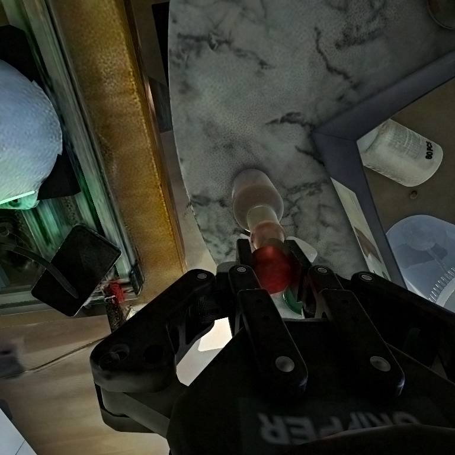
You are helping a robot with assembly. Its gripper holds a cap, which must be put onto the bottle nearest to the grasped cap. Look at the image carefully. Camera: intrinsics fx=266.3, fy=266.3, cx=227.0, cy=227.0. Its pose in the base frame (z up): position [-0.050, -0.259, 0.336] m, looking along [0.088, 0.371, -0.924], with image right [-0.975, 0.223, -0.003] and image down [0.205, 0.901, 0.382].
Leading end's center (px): (266,263)
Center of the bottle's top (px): (272,250)
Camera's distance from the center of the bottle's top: 18.3 cm
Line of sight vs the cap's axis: 35°
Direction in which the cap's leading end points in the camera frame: [-0.02, -0.44, 0.90]
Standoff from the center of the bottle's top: 18.4 mm
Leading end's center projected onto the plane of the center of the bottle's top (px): (263,249)

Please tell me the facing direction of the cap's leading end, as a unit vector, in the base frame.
[0.01, -0.07, -1.00]

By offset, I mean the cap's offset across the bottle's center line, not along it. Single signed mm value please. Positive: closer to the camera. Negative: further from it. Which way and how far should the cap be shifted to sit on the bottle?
-2.3

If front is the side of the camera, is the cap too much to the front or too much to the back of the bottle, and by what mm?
Too much to the front, 2.3 mm.

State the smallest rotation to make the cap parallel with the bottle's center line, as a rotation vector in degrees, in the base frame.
[4, 1, 0]

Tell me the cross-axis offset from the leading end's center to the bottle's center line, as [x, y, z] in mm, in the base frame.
[-5.9, 1.8, 0.0]

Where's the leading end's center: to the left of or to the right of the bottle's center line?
Left
